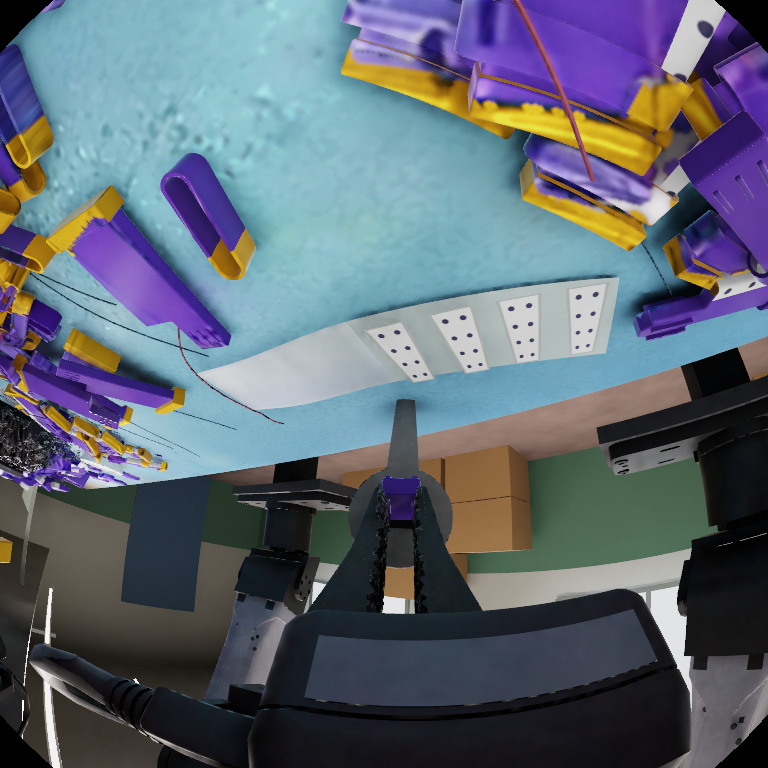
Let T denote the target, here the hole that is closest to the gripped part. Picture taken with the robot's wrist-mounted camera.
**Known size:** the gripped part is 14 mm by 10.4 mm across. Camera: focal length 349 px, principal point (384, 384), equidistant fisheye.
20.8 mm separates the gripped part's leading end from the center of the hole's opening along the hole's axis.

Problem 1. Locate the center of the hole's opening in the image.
(400, 516)
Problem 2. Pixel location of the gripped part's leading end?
(401, 512)
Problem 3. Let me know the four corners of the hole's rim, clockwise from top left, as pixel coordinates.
(385, 504), (416, 505), (415, 528), (384, 527)
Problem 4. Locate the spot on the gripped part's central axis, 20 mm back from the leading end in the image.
(401, 490)
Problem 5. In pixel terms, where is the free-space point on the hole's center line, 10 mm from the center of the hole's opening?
(400, 514)
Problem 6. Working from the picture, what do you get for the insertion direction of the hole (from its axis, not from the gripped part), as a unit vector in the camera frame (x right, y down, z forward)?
[0.05, 0.47, 0.88]
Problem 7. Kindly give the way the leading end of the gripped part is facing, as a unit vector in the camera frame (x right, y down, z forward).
[0.05, 0.72, 0.69]
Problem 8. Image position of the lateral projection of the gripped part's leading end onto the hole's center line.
(400, 511)
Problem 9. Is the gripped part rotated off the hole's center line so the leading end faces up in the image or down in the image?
Down
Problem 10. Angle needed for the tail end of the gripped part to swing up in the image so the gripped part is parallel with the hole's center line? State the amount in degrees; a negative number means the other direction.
-18
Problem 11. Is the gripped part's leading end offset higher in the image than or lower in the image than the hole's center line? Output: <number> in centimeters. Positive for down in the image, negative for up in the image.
0.06
